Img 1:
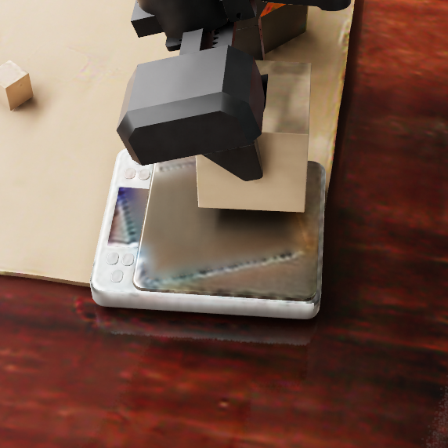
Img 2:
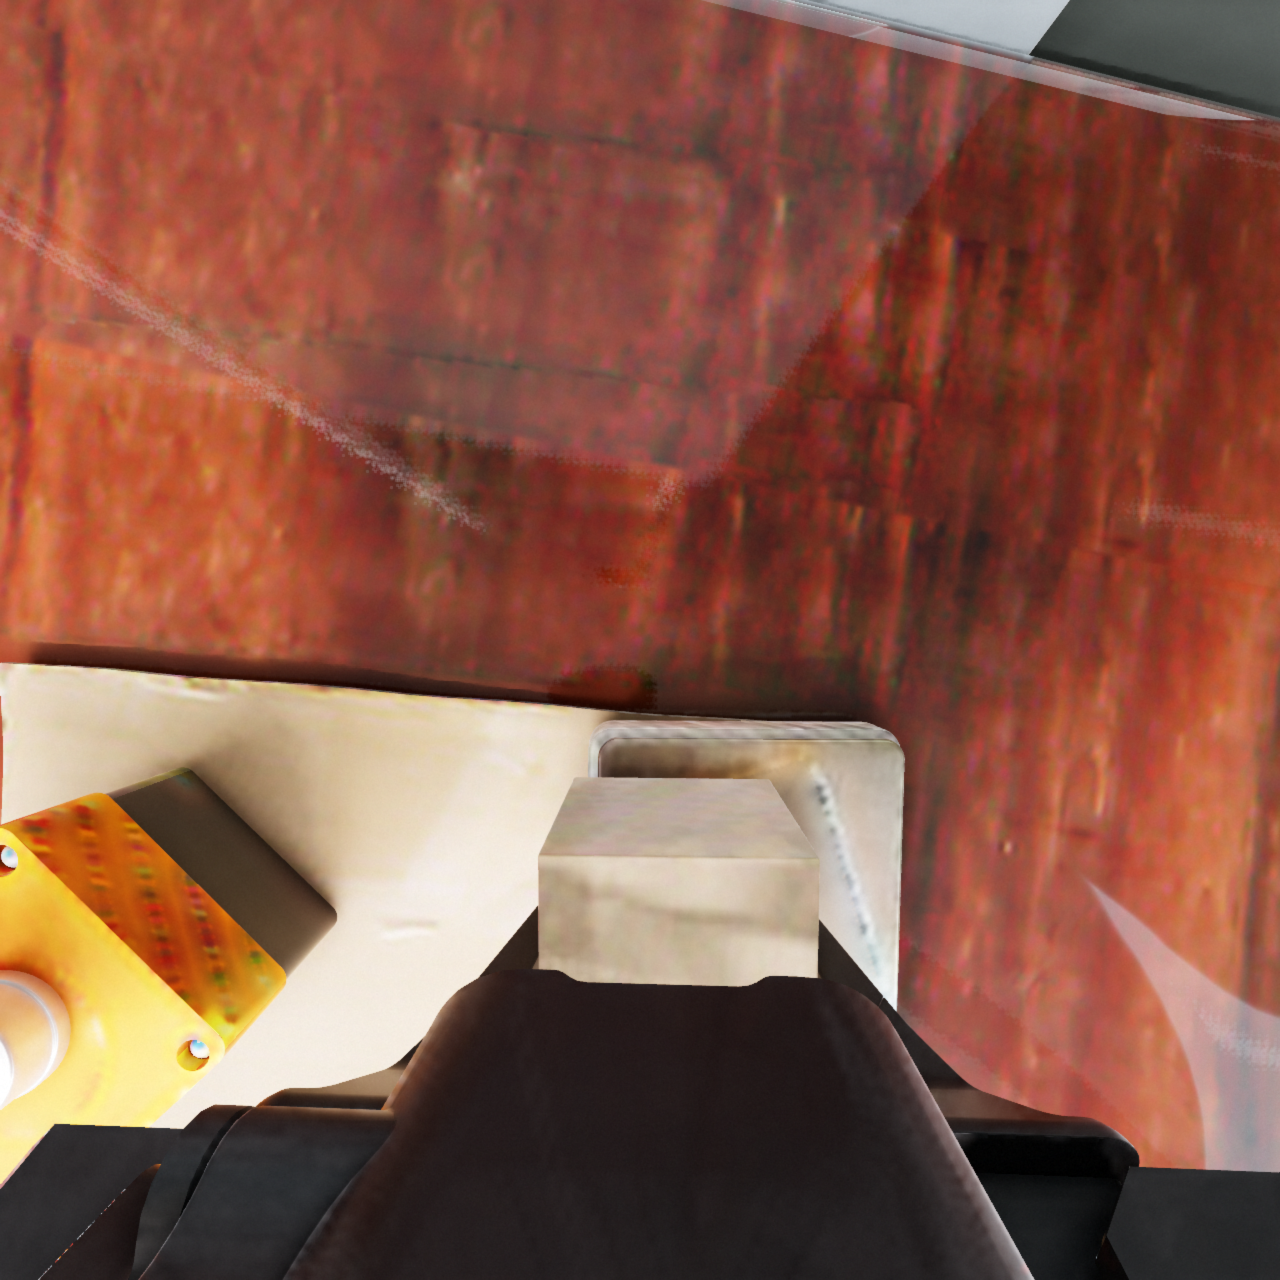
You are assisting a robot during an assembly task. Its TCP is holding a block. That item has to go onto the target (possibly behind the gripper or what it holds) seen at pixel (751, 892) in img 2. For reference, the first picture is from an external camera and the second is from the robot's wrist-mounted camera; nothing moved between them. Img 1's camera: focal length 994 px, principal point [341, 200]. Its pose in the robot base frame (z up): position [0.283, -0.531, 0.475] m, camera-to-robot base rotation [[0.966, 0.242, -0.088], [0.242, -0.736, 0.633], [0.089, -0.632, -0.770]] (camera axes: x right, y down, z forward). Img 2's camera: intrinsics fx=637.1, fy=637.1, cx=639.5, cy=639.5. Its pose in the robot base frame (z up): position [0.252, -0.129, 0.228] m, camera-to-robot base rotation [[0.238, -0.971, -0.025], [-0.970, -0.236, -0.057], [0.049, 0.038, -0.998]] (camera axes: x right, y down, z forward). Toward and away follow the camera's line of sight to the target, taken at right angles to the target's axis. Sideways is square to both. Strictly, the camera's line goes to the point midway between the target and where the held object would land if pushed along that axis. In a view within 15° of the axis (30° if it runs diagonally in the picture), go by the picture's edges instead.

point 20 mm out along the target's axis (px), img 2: [766, 921]
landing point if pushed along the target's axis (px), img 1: [254, 184]
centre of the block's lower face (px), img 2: [670, 873]
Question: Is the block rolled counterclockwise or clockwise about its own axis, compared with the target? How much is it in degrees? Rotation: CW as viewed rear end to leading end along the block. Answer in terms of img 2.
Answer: 0.6° counterclockwise
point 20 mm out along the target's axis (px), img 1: [232, 197]
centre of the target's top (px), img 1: [232, 219]
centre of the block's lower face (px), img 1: [254, 173]
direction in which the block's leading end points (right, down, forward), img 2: [0.03, -0.06, 1.00]
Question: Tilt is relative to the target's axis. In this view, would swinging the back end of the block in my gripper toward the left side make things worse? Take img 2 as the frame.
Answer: Yes
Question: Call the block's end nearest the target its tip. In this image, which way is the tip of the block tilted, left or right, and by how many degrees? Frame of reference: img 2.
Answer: Right, 4.4 degrees
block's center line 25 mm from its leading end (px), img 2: [673, 913]
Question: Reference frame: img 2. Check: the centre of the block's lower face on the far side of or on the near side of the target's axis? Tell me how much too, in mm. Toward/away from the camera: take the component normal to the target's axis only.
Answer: 20.1 mm to the near side
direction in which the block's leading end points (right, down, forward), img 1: [-0.07, 0.69, 0.72]
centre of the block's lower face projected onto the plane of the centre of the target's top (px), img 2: [667, 860]
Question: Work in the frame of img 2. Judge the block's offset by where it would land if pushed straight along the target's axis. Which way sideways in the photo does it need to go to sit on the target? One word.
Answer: right
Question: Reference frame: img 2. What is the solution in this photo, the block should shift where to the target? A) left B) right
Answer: B
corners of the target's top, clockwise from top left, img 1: [155, 148], [322, 160], [316, 299], [129, 287]
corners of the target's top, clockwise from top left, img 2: [597, 737], [907, 739], [898, 1040], [593, 1046]
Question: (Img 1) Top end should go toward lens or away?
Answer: toward
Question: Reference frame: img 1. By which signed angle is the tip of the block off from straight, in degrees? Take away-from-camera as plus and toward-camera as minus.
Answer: -4.3°
